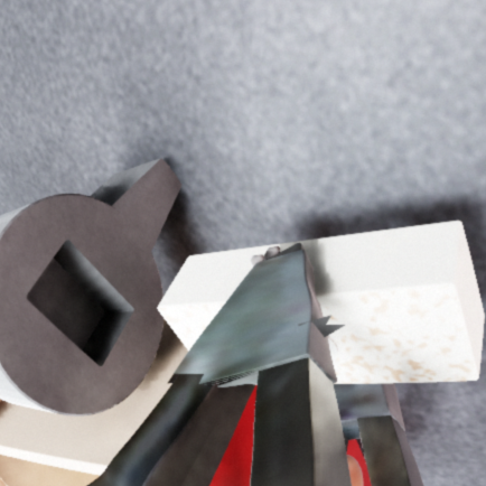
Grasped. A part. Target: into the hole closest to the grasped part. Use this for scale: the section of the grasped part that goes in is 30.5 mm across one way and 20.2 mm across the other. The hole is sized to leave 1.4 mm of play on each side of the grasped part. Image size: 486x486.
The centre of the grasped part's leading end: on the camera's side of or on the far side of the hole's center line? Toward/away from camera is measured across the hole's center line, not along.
Far side
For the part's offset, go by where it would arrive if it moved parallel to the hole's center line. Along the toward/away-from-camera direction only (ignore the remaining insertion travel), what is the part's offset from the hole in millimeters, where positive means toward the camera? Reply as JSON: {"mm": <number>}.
{"mm": -14.5}
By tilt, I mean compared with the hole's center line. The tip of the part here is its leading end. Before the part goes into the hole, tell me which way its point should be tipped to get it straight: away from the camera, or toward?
Away
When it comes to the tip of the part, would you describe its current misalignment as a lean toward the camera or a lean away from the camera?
Toward
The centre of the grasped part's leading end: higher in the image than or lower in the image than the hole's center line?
Lower
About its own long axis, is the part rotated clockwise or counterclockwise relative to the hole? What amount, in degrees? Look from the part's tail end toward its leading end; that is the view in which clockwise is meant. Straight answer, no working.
Clockwise, 5 degrees
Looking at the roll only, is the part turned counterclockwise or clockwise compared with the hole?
Clockwise
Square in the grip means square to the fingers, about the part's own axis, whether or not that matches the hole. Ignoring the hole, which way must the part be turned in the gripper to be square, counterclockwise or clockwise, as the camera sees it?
It must be turned counterclockwise in the gripper.
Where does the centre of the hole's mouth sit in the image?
(83, 304)
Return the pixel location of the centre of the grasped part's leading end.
(199, 320)
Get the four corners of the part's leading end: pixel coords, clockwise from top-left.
(188, 254), (237, 329), (211, 383), (154, 308)
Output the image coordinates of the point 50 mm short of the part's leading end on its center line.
(373, 310)
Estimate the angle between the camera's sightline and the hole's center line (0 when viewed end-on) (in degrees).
34 degrees
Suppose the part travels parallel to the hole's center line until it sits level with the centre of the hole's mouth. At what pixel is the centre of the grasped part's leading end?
(122, 323)
